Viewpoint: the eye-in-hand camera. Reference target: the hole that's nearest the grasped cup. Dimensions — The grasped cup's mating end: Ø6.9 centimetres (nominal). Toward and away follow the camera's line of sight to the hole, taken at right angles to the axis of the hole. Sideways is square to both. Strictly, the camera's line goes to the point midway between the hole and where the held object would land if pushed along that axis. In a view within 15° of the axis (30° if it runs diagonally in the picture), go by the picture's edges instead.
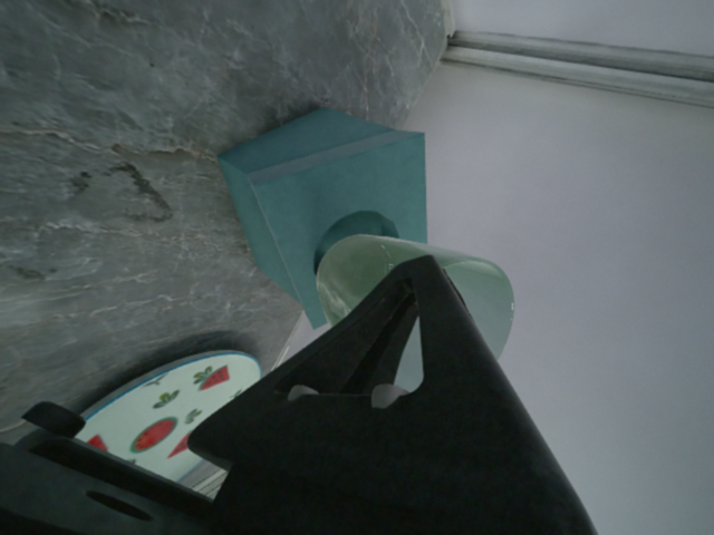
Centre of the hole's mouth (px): [359, 257]
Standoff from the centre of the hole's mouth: 7.0 mm
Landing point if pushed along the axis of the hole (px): [351, 269]
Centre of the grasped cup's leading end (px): [355, 274]
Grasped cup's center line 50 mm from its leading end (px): [392, 305]
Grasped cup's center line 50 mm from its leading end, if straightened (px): [393, 316]

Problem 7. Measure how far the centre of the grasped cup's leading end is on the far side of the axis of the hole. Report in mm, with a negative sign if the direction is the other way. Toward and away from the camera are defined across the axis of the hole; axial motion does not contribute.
3.6

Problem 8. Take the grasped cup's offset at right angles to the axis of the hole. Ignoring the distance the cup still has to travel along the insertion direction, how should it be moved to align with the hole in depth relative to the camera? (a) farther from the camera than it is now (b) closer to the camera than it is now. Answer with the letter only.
b

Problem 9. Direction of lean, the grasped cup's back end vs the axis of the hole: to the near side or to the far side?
Near side

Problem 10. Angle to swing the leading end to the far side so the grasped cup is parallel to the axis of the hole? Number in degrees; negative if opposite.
-7.3

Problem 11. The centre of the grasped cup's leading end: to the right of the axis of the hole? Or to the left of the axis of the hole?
Left
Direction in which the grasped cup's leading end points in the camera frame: [-0.42, -0.33, 0.84]
